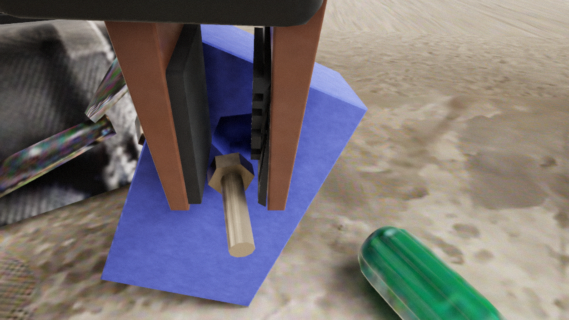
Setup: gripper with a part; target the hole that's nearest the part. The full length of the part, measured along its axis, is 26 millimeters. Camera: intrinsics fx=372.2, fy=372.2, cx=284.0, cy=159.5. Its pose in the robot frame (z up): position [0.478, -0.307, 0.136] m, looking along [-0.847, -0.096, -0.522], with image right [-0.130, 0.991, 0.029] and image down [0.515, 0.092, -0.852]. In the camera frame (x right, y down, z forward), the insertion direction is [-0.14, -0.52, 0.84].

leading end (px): (229, 168)
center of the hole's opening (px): (240, 138)
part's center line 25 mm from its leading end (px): (241, 246)
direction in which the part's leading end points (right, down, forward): [-0.21, -0.69, 0.70]
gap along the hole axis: 15.7 mm
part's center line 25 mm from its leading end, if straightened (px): (231, 230)
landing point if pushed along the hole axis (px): (229, 140)
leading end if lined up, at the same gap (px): (242, 165)

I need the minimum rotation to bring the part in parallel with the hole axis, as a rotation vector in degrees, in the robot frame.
[3, -12, -5]

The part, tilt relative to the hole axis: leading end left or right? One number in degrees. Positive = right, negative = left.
-5

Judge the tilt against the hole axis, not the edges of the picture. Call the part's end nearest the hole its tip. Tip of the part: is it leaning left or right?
Left.

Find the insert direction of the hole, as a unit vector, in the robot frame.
[-0.96, -0.26, 0.00]

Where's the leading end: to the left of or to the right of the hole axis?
left

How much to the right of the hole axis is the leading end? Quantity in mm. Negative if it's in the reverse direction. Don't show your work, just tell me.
-3.6

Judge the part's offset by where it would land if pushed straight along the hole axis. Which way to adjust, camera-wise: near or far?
Near.

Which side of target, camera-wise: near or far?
Far.

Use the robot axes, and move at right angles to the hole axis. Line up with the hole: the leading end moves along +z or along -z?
+z

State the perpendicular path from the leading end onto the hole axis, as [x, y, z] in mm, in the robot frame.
[-0.9, 3.5, 0.7]

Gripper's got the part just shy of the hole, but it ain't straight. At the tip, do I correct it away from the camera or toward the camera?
Away

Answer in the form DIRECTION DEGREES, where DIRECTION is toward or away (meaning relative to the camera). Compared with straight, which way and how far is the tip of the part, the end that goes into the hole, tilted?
toward 13
